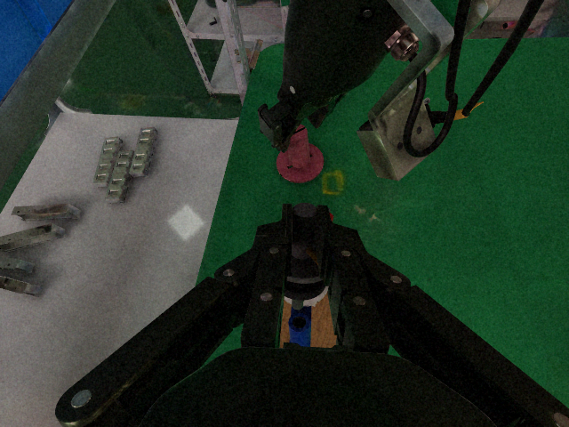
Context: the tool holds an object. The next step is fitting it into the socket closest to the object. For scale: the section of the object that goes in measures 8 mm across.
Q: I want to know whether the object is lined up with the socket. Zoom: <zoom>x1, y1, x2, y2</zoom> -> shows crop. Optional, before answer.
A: <zoom>250, 240, 350, 340</zoom>
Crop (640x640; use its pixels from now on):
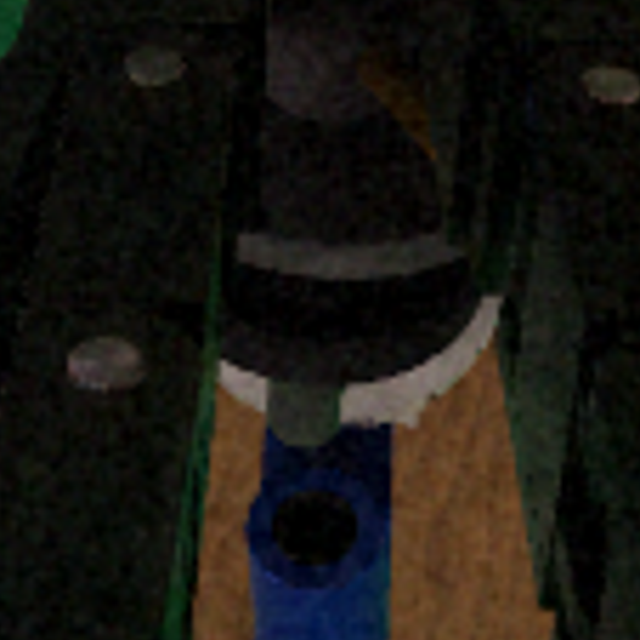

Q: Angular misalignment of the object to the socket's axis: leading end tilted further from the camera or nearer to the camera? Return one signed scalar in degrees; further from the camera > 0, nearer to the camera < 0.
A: -4

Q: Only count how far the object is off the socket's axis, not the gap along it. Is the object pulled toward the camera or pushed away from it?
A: pulled

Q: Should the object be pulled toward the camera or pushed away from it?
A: pushed

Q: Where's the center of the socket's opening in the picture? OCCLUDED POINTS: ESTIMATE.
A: [315, 527]

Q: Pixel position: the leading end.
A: [302, 421]

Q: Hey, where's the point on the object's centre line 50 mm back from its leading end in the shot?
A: [331, 62]

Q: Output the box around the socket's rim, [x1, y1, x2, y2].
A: [279, 494, 351, 560]

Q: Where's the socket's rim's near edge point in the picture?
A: [317, 560]

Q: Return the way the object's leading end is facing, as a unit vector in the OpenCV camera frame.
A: [-0.03, 0.83, 0.55]

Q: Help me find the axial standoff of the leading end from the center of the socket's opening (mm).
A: 33 mm

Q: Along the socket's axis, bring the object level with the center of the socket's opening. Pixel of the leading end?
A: [314, 591]

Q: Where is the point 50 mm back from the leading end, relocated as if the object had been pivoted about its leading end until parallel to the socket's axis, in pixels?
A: [280, 88]

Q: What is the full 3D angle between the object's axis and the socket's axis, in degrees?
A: 7°
